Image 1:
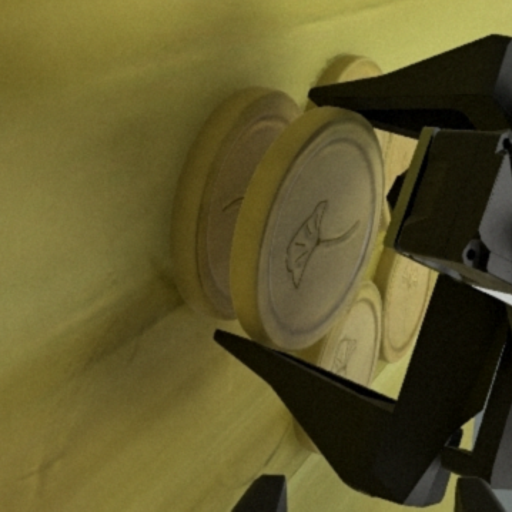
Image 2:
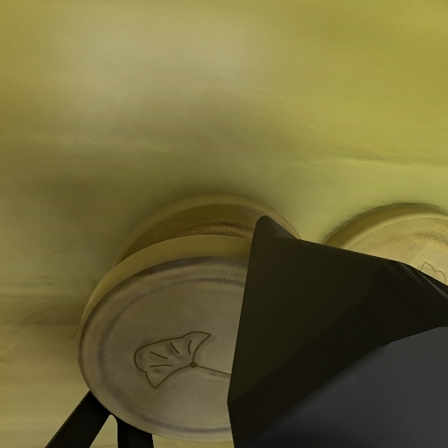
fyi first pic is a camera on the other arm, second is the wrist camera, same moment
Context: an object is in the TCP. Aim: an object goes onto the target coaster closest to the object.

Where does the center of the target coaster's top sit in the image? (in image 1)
[259, 204]
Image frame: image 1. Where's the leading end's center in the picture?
[303, 224]
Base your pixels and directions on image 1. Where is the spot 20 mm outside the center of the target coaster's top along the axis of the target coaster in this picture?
[312, 216]
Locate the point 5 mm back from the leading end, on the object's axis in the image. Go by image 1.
[316, 228]
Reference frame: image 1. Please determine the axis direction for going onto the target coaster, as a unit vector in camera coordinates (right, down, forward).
[-0.93, -0.15, 0.34]
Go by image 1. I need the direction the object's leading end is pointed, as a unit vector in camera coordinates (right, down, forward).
[-0.89, -0.19, 0.42]
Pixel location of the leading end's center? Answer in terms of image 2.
[205, 337]
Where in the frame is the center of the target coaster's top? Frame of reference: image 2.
[213, 293]
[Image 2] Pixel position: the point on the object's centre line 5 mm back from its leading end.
[206, 350]
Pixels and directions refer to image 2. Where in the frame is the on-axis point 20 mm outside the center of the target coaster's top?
[224, 335]
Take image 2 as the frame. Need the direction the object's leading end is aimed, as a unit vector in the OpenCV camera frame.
[0.01, -0.37, 0.93]
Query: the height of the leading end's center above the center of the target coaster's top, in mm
20
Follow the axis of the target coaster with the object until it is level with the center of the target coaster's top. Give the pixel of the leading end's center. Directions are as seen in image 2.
[196, 294]
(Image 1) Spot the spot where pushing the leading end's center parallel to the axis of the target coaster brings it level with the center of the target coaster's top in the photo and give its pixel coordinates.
[249, 212]
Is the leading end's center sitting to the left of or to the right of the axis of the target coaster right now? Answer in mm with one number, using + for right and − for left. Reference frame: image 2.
-6
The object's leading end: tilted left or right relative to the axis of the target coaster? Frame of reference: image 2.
right
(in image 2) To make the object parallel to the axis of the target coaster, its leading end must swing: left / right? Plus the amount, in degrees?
6° left
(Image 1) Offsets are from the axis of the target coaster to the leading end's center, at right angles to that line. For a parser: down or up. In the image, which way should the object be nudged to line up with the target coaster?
up
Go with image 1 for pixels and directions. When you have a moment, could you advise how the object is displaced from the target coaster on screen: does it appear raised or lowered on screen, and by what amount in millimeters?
Lowered, 3 mm
